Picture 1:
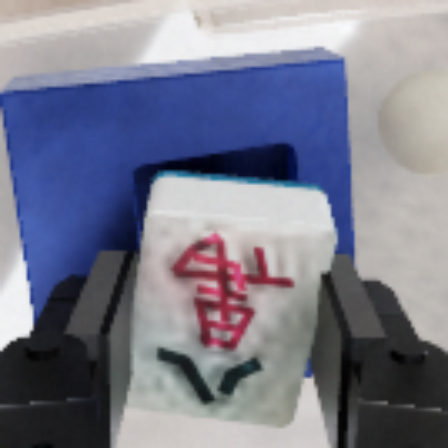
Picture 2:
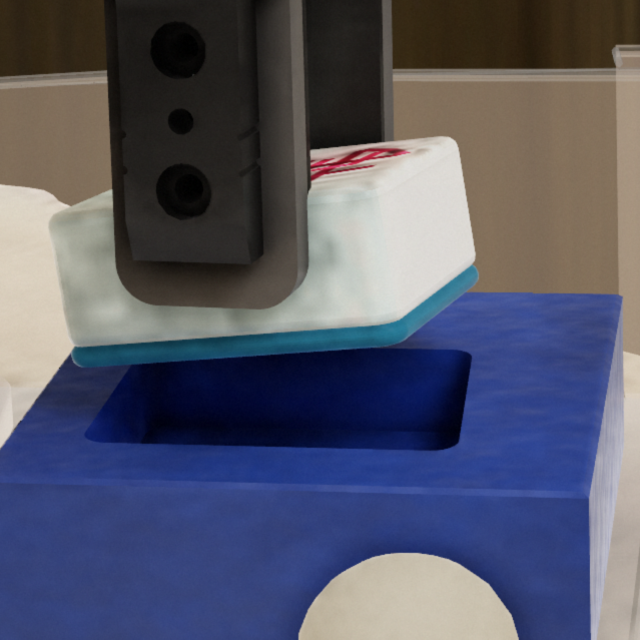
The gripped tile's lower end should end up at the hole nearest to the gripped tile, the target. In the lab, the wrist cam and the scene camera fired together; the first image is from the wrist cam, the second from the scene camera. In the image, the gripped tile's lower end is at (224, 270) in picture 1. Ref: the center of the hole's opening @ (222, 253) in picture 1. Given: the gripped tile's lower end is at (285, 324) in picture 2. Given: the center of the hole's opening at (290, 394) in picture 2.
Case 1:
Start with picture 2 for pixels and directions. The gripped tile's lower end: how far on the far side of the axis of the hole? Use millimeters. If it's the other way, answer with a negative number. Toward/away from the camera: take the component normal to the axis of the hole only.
0.5
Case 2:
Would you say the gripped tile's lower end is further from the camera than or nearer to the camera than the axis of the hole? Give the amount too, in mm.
further, 0.5 mm
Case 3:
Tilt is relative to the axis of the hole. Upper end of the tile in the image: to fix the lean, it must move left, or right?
right
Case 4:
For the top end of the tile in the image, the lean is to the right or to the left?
left
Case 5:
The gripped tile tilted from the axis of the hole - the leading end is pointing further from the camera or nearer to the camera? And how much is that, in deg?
nearer, 8 degrees
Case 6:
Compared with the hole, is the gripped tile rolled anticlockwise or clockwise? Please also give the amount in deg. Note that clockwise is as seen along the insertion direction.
clockwise, 13 degrees
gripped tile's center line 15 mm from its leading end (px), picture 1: (224, 312)
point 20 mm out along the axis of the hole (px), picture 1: (232, 290)
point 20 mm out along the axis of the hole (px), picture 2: (283, 241)
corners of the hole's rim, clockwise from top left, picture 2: (144, 343), (484, 349), (454, 451), (79, 442)
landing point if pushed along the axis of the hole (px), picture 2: (288, 392)
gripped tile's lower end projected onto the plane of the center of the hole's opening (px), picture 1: (220, 254)
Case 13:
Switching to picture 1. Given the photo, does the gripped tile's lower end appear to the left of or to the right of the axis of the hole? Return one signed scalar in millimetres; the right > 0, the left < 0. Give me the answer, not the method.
-0.5
